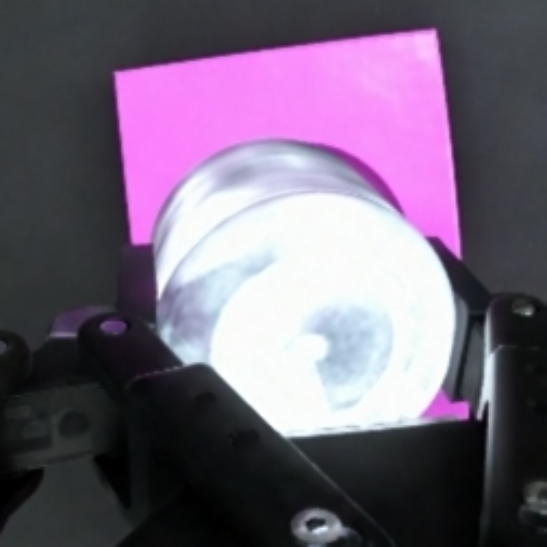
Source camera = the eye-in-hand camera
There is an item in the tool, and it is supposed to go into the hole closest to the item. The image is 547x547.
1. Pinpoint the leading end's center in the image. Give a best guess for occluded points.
[262, 264]
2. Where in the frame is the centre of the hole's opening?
[292, 263]
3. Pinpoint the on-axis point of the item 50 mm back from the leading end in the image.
[302, 358]
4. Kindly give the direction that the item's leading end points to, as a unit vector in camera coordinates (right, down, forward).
[-0.04, -0.24, 0.97]
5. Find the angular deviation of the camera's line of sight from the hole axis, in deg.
11 degrees
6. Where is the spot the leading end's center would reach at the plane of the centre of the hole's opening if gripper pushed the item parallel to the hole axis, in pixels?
[276, 254]
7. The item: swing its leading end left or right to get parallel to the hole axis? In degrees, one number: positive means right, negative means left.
18
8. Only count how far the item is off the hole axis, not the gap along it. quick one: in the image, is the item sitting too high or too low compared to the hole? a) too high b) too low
a
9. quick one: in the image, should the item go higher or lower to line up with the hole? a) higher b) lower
b
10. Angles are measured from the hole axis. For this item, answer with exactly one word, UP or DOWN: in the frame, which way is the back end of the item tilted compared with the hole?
DOWN
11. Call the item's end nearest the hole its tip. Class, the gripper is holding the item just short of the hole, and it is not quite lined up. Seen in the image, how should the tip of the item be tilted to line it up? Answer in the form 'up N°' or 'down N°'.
down 13°
